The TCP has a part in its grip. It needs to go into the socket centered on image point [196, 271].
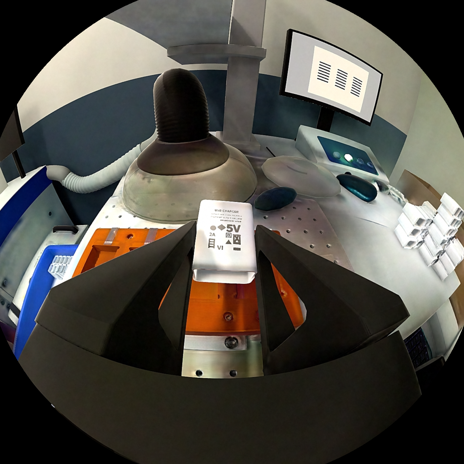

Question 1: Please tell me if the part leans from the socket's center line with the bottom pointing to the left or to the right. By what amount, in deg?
Left, 1 degree
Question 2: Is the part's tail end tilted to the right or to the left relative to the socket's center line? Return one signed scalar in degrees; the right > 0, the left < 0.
1
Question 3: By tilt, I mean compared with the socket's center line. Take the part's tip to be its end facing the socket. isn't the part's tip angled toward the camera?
no
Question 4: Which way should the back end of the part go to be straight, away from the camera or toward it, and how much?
Away from the camera, 12 degrees.
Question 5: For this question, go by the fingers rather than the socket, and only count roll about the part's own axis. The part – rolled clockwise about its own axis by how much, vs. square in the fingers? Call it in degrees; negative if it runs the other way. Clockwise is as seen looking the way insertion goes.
0
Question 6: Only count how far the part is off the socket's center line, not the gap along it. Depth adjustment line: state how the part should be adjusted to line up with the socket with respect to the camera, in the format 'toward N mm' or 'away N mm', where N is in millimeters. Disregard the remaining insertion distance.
away 3.7 mm
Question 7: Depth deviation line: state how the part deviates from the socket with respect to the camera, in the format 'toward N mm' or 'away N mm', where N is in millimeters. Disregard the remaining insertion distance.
toward 3.7 mm
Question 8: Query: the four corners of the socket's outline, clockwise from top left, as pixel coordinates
(177, 248), (219, 249), (220, 299), (169, 297)
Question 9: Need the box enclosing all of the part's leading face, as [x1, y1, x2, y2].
[194, 219, 248, 283]
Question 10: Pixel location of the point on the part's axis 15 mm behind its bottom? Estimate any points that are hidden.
(224, 237)
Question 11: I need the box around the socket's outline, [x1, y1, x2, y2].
[169, 248, 220, 299]
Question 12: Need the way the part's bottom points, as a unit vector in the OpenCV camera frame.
[-0.12, 0.53, 0.84]
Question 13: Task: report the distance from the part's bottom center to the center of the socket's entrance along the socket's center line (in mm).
32.4 mm
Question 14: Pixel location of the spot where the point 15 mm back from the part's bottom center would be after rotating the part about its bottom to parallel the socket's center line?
(223, 233)
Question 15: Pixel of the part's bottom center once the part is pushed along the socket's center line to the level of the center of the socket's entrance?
(221, 274)
